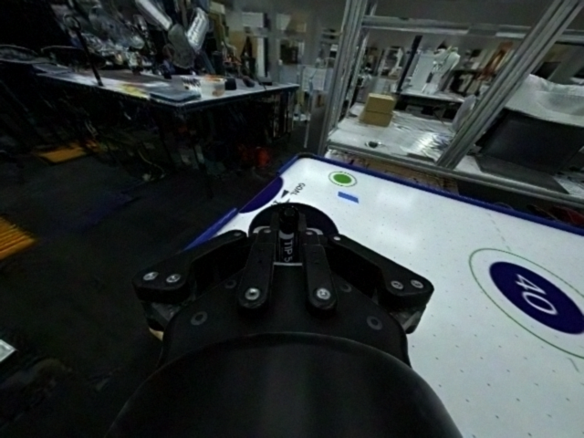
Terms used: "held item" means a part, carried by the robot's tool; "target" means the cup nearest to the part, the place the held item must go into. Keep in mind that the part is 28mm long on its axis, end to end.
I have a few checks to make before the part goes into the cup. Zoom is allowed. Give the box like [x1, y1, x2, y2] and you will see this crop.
[150, 120, 360, 330]
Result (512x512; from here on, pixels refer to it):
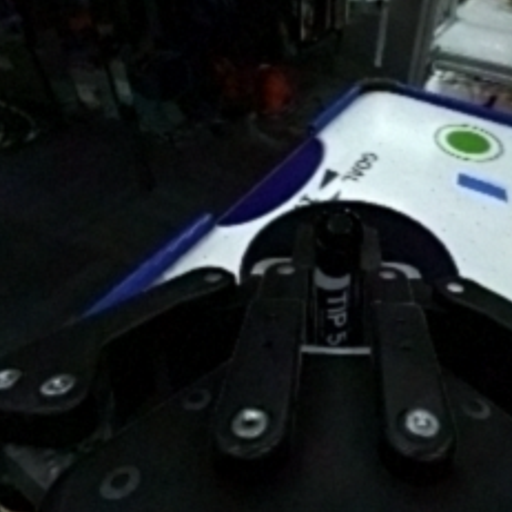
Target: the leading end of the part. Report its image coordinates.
[335, 259]
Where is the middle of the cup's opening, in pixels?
[351, 268]
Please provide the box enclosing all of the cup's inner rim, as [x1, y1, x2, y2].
[243, 201, 457, 364]
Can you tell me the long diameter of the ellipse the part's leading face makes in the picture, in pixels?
41 px
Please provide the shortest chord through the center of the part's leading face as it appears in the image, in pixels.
37 px
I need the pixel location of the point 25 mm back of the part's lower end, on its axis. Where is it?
[338, 228]
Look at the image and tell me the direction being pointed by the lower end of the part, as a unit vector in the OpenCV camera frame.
[-0.06, 0.47, 0.88]
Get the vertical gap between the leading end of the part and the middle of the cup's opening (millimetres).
4.7 mm
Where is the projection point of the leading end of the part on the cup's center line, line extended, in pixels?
[353, 260]
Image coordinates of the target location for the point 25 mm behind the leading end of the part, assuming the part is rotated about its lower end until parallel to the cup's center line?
[340, 210]
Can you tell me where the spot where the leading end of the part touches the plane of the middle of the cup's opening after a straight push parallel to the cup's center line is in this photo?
[335, 267]
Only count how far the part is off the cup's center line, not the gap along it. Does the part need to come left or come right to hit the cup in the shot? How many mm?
Right, 6.7 mm
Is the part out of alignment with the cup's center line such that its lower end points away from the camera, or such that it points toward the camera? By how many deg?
Away, 18 degrees
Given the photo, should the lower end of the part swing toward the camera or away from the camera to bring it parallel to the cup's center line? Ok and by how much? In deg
Toward, 18 degrees
